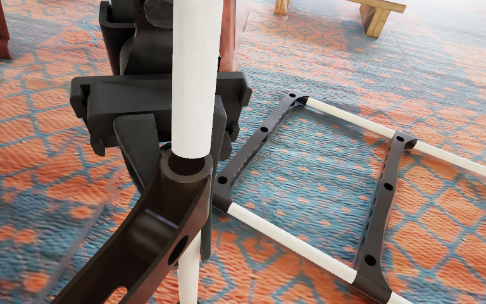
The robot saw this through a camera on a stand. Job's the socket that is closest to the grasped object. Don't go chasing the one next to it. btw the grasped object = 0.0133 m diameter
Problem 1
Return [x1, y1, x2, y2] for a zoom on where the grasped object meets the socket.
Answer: [70, 0, 310, 240]
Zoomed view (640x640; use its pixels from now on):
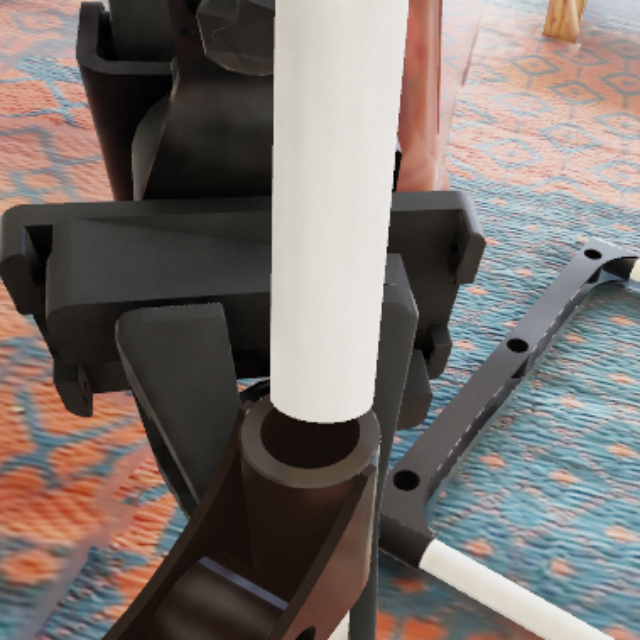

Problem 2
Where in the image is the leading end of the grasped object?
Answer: x=322, y=396

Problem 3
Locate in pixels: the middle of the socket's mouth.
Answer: x=310, y=431

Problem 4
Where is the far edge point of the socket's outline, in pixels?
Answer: x=311, y=395

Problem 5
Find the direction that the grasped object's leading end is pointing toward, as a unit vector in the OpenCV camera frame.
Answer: [-0.13, 0.86, 0.49]

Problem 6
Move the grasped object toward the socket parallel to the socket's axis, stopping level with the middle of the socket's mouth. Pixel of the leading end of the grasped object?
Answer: x=321, y=433

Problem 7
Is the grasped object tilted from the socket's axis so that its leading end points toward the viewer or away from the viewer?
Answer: Toward

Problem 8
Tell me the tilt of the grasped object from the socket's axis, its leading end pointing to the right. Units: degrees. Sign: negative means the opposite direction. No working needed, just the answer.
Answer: -2
